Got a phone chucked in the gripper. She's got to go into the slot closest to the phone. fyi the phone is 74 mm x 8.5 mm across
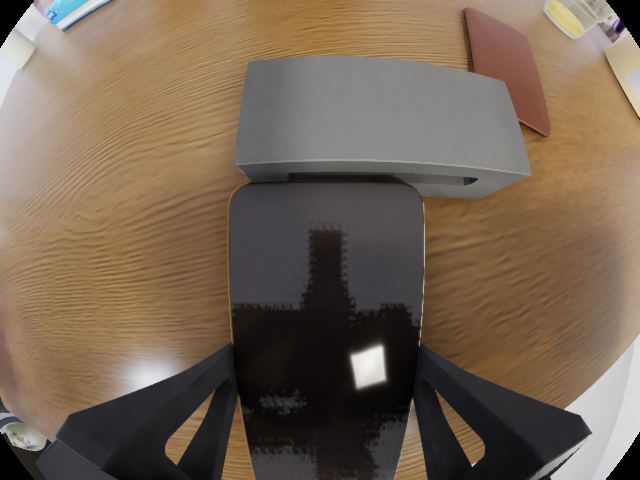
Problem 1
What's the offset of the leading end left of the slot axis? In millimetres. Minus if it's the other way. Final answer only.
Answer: 24
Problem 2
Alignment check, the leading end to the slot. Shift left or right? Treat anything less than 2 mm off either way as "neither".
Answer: Right
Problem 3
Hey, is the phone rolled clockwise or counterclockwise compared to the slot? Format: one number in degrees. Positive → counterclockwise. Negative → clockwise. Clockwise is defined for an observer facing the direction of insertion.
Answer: 0
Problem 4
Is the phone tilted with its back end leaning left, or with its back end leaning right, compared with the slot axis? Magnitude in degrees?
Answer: Left, 1 degree
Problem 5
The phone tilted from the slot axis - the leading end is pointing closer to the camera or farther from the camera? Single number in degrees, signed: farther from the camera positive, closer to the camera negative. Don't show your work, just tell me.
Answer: -4
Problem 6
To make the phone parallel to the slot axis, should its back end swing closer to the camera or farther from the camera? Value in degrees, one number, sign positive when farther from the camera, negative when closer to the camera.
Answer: -4
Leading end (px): (326, 181)
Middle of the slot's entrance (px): (388, 177)
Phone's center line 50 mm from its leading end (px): (326, 315)
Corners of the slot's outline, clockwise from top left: (285, 172), (480, 178), (467, 186), (289, 182)
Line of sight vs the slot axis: 72 degrees
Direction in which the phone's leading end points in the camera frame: [0.00, -1.00, 0.01]
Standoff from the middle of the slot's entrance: 2 mm
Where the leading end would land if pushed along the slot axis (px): (326, 177)
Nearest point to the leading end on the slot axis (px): (388, 182)
